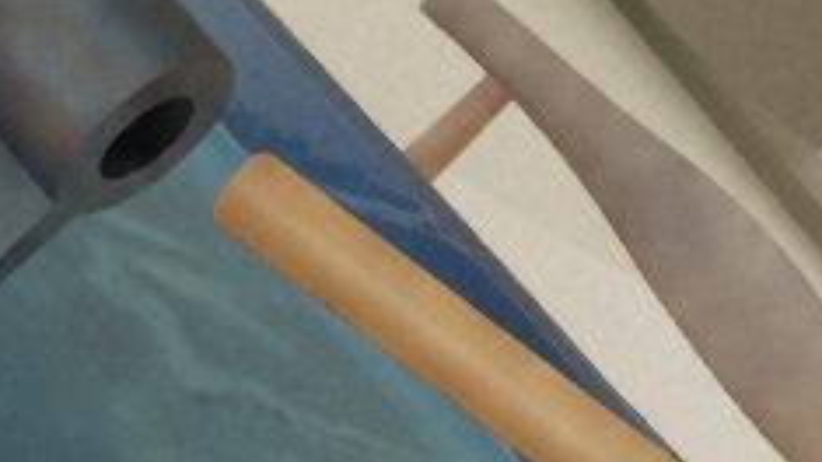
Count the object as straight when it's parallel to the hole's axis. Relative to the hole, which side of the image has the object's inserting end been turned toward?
Left

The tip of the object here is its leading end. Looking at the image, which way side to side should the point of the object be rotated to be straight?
Right

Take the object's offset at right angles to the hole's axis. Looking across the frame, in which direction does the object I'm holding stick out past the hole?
To the right.

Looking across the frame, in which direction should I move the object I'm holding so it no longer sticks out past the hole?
To the left.

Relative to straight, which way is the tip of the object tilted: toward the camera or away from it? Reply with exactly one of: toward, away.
toward
